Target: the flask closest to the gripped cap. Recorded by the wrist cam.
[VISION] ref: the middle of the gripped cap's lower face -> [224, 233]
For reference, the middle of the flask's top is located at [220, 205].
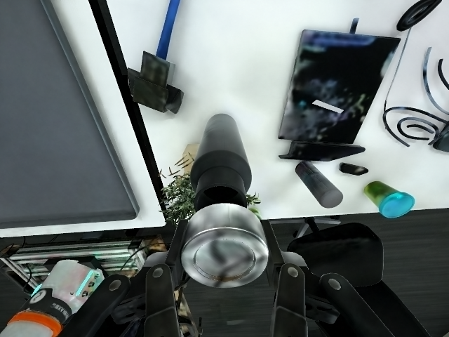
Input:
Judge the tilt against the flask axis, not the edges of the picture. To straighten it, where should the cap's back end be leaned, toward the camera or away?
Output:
It should be leaned away from the camera.

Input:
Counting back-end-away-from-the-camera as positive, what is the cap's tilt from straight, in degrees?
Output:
-3 degrees

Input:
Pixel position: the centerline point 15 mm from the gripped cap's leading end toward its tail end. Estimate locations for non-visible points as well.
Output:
[224, 251]

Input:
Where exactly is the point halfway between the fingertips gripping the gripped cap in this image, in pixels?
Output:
[224, 225]

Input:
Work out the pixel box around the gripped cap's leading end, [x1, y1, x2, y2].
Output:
[186, 202, 262, 259]

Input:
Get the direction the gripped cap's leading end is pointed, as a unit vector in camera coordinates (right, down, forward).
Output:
[-0.01, -0.42, 0.91]

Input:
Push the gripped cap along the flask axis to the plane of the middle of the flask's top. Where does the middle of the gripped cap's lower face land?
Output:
[224, 205]
